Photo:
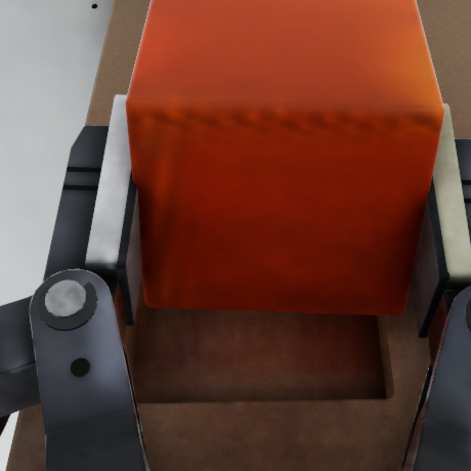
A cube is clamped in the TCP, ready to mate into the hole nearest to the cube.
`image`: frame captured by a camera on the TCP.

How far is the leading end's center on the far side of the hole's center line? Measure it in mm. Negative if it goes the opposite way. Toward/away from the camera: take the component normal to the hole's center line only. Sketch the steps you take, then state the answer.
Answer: Leading end at (275, 221), hole at (253, 283)
Gap along the axis ≈ 6.8 mm
Pushed straight in, it lands at (276, 241)
Its miss has a component of 39.9 px away from the camera
Scale that way ≈ 3.75 px/mm
Offset = 39.9 / 3.75 = 10.6 mm
Final answer: 10.6
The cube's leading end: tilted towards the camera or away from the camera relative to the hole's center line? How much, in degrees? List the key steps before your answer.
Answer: If it were straight, the cube would be seen about 40° from end-on
It's seen about 45° from end-on
Its tail end leans 45 - 40 = 5° away from the camera, so its leading end points towards the camera
Final answer: Towards, 5 deg
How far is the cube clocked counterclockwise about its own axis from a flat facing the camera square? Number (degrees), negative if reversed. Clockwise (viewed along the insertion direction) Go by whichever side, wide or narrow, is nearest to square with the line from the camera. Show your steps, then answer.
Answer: Across its leading end, its midline runs from (159, 217) to (391, 224)
Square to the camera, that would run from (160, 215) to (391, 227)
So it's rolled about 2° counterclockwise
Final answer: 2
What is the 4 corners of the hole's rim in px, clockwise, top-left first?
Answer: (142, 192), (368, 185), (395, 398), (112, 404)
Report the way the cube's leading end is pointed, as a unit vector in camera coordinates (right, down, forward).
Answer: [-0.01, 0.78, 0.62]
